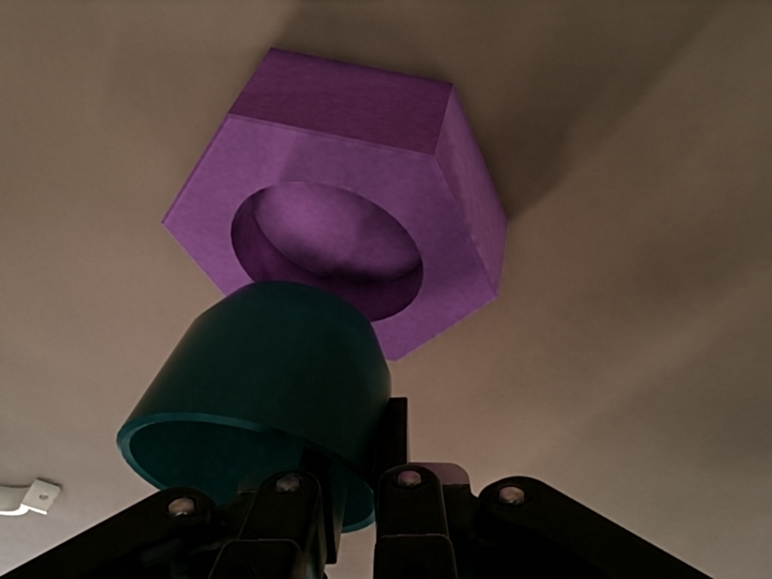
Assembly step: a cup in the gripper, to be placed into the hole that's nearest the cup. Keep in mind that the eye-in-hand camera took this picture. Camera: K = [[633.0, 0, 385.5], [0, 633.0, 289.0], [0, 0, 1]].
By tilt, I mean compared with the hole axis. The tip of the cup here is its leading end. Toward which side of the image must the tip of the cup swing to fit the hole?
Right

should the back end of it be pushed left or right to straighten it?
left

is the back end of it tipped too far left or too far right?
right

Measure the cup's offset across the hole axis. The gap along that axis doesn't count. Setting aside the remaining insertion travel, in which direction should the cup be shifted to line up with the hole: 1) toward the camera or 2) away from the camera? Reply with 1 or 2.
1

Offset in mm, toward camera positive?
-6.7 mm

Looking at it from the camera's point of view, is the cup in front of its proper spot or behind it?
behind
